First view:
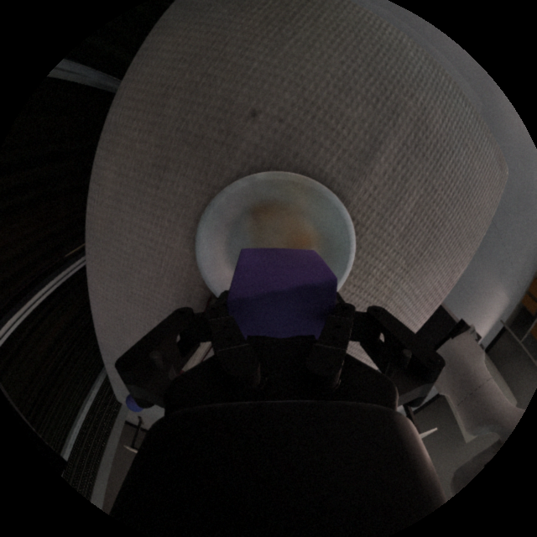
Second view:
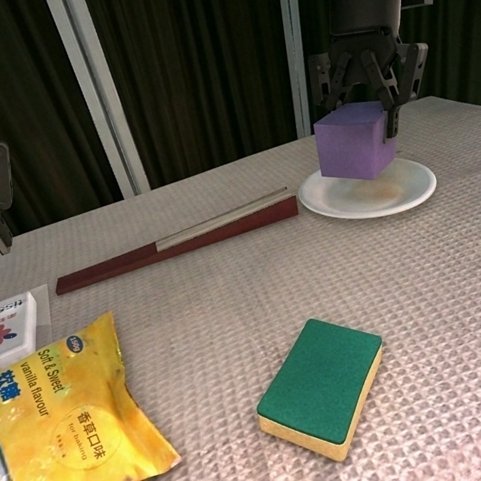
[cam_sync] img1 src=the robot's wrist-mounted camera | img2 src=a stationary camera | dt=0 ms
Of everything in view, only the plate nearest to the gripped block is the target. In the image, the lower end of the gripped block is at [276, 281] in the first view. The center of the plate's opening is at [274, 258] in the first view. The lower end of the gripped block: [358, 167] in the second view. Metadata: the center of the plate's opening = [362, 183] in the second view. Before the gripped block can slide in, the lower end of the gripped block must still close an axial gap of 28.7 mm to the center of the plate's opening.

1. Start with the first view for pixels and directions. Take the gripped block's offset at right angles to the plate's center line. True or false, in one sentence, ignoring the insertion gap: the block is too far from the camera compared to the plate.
True, it is too far from the camera.

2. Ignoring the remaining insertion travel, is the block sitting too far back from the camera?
Yes.

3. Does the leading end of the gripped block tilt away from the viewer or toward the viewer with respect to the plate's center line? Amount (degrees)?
Toward, 3 deg

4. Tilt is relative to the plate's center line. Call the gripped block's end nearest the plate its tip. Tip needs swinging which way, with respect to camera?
Away from the camera.

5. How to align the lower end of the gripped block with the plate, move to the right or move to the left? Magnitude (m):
Left, 0.0013 m
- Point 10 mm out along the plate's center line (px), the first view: [274, 262]
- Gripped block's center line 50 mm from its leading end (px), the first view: [278, 319]
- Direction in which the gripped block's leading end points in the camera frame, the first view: [0.01, -0.52, 0.85]
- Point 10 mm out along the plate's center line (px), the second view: [361, 177]
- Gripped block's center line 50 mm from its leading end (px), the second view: [355, 130]
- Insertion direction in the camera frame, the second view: [0.20, 0.82, 0.53]
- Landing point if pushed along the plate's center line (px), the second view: [359, 187]
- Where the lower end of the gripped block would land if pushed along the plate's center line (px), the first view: [275, 266]

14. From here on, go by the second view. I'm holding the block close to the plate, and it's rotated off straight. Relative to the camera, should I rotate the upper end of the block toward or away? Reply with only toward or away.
away

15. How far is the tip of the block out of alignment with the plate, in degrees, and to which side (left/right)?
2 degrees, right

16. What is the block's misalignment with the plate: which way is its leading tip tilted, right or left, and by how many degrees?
Right, 2 degrees

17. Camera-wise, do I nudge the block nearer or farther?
farther
